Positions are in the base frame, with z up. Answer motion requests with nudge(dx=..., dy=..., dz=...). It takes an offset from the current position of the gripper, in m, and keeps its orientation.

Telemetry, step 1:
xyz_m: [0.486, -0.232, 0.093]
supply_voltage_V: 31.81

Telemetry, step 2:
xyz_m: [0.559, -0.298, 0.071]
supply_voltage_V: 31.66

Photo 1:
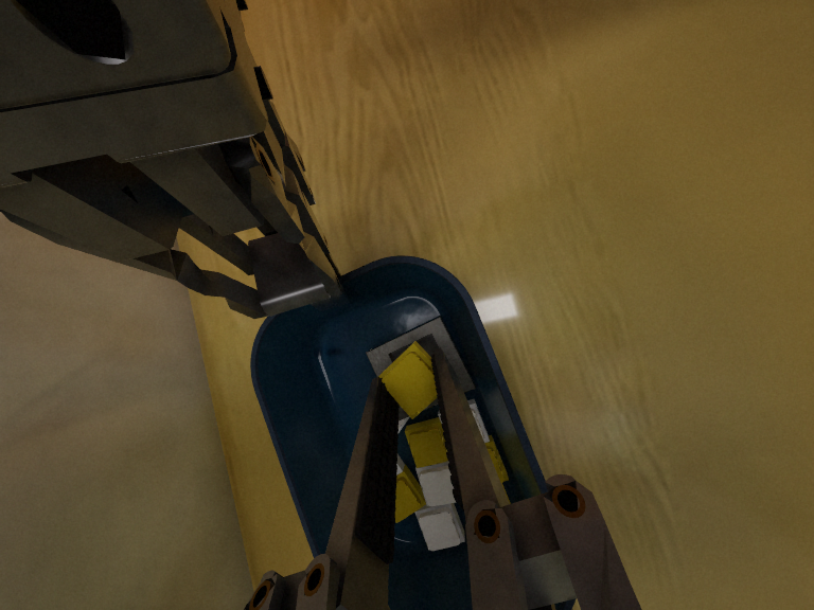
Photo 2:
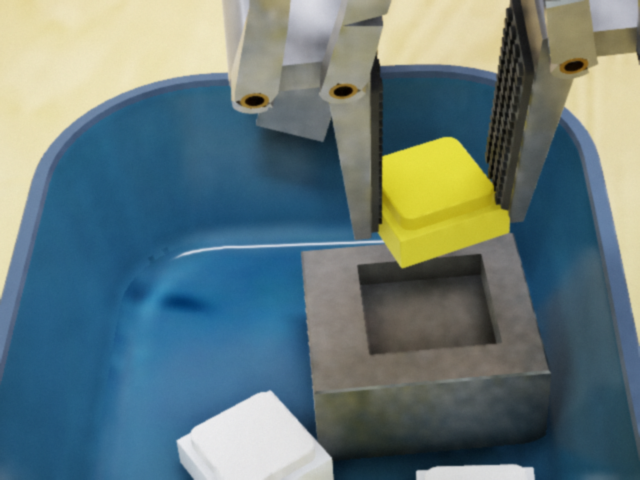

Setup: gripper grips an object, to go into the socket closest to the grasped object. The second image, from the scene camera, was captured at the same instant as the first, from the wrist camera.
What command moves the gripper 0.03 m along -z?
nudge(dx=0.000, dy=0.000, dz=-0.030)
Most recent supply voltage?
31.66 V
